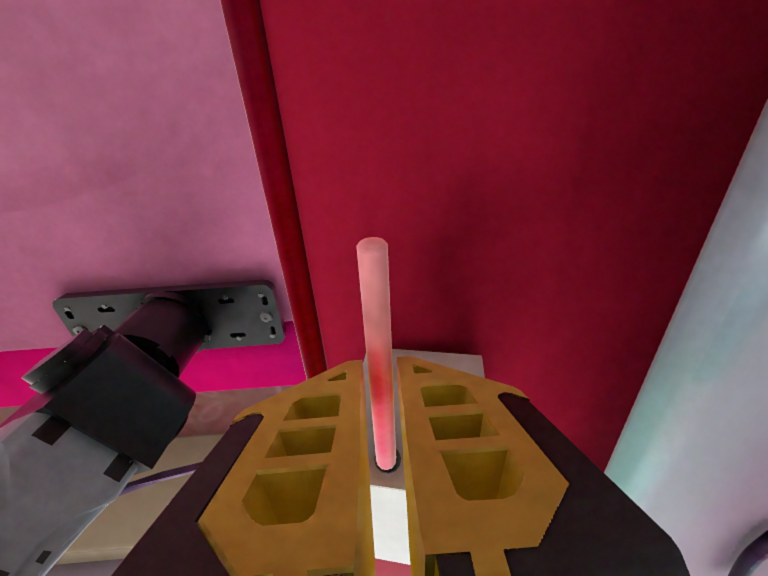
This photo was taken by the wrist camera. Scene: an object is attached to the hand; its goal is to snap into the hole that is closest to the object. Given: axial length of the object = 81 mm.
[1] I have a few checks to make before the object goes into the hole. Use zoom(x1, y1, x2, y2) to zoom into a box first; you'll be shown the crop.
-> zoom(340, 410, 460, 530)
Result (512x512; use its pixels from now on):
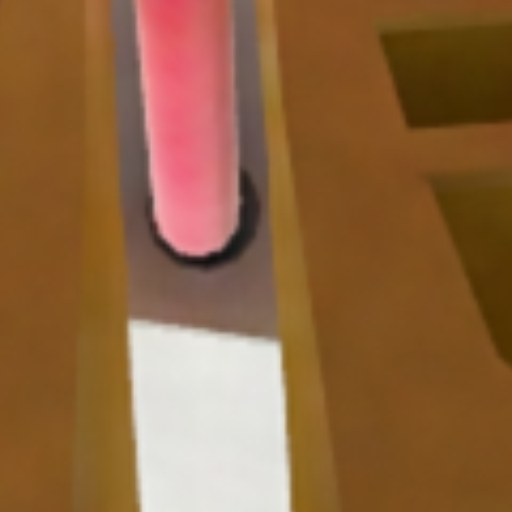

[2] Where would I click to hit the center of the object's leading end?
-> (197, 213)

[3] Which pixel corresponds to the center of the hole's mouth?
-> (203, 208)

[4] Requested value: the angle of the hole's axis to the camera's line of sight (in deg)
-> 32 deg

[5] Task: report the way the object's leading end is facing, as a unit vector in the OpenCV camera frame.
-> [0.04, 0.86, 0.50]

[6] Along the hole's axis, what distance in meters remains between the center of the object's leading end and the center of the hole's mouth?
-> 0.0041 m

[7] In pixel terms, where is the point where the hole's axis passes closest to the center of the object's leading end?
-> (201, 179)

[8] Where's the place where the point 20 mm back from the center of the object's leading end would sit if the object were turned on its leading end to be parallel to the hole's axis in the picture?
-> (184, 53)

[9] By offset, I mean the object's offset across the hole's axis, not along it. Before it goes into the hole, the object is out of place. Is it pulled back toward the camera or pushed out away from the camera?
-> Pulled back

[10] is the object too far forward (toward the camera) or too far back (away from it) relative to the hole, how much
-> too far forward, 2.9 mm

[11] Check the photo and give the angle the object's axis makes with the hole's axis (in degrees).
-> 0 deg
